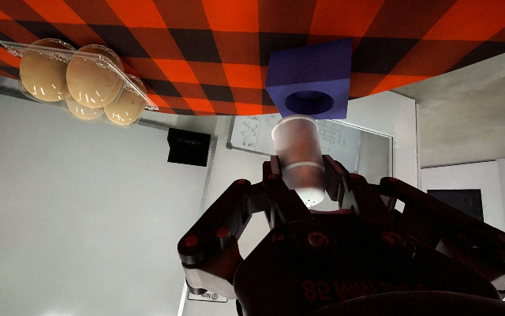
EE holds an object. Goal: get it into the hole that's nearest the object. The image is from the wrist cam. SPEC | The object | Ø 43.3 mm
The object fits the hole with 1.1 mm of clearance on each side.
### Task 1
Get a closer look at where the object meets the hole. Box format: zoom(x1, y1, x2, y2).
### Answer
zoom(230, 70, 390, 230)
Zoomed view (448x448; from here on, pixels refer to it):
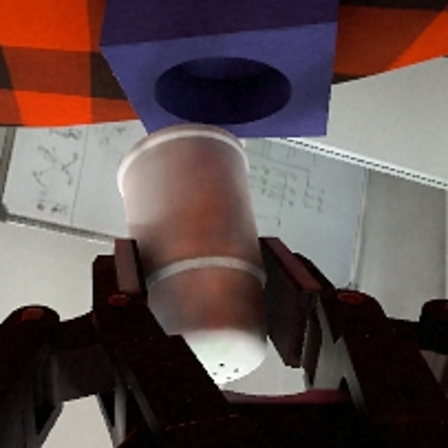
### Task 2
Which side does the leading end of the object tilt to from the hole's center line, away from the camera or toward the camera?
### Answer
away
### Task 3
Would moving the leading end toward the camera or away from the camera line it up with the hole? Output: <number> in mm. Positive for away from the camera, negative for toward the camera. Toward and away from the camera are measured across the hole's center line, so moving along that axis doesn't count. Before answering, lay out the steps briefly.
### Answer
Leading end at [181, 170], hole at [220, 94]
Gap along the axis ≈ 26.8 mm
Pushed straight in, it lands at [189, 98]
Its miss has a component of 5.4 px away from the camera
Scale that way ≈ 1.47 px/mm
Offset = 5.4 / 1.47 = 3.7 mm
So: -3.7
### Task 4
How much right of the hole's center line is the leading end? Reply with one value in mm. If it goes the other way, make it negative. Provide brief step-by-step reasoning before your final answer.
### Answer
Leading end at [181, 170], hole at [220, 94]
Gap along the axis ≈ 26.8 mm
Pushed straight in, it lands at [189, 98]
Its miss has a component of 30.1 px left
Scale that way ≈ 2.96 px/mm
Offset = 30.1 / 2.96 = 10.2 mm
So: -10.2
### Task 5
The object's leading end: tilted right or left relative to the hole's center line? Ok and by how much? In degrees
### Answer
12 deg left
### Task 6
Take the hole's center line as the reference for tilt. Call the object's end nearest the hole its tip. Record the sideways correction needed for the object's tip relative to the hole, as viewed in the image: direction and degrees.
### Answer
Right, 12°
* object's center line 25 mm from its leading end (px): [190, 228]
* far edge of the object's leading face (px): [182, 209]
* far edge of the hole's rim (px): [215, 125]
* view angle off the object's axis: 48 deg
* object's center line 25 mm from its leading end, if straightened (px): [172, 241]
